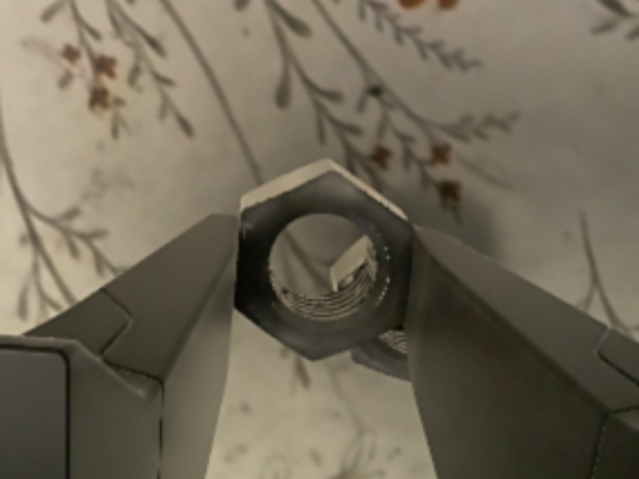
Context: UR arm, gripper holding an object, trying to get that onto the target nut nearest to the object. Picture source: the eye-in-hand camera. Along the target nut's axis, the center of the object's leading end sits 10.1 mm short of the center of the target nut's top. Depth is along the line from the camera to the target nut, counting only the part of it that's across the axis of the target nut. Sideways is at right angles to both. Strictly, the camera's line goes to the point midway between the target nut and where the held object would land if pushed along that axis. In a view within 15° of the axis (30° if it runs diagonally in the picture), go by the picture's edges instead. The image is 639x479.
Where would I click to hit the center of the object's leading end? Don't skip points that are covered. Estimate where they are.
(316, 245)

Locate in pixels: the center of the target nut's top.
(415, 311)

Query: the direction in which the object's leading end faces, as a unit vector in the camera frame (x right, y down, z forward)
[0.02, -0.10, 0.99]

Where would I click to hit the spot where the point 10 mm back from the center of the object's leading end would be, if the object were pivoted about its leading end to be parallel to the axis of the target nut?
(323, 264)

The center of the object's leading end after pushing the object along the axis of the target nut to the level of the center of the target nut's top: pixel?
(309, 228)

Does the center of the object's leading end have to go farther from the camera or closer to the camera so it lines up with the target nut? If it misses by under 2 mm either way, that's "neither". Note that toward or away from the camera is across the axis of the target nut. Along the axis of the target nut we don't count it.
farther

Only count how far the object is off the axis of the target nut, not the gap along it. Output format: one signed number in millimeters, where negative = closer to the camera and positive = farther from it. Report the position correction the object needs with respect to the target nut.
20.1

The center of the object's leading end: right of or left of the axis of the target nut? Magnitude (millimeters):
8.3 mm left

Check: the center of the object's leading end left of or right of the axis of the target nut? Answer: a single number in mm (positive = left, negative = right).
8.3
